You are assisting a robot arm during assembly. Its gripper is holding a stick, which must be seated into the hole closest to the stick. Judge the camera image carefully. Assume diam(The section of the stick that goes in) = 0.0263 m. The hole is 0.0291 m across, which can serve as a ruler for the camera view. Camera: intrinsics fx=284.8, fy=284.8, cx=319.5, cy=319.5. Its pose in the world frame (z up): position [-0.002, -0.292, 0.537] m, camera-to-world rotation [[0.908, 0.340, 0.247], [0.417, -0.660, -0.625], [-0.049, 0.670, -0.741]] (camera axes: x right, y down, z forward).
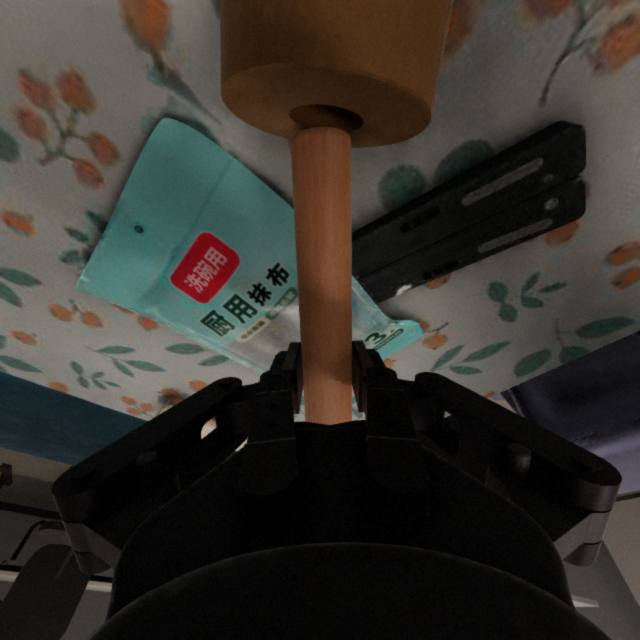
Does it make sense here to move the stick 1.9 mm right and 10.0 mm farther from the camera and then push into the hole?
Not yet. That move goes the wrong way. Tilt the stick's rear end 7.6° left, pivoting on its leading end. Move the stick 1.9 mm right and 10.0 mm closer to the camera. Then guide it straight in.

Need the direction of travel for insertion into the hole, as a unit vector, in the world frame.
[-0.31, 0.86, -0.41]

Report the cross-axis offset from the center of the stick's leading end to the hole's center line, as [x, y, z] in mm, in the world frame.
[0.7, 4.5, 9.1]

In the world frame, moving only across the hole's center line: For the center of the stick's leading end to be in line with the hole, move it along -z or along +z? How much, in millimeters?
+z, 9.1 mm
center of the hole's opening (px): [326, 119]
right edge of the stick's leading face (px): [349, 134]
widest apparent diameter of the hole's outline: 75 px
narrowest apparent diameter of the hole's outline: 26 px
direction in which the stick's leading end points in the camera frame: [-0.03, -0.95, -0.30]
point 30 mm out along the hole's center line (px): [318, 202]
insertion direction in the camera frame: [0.10, -0.94, -0.31]
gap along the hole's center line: 2.9 mm
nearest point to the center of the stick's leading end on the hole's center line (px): [325, 128]
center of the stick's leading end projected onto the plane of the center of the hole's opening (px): [321, 127]
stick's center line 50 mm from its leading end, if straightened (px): [310, 254]
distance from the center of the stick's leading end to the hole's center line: 10.2 mm
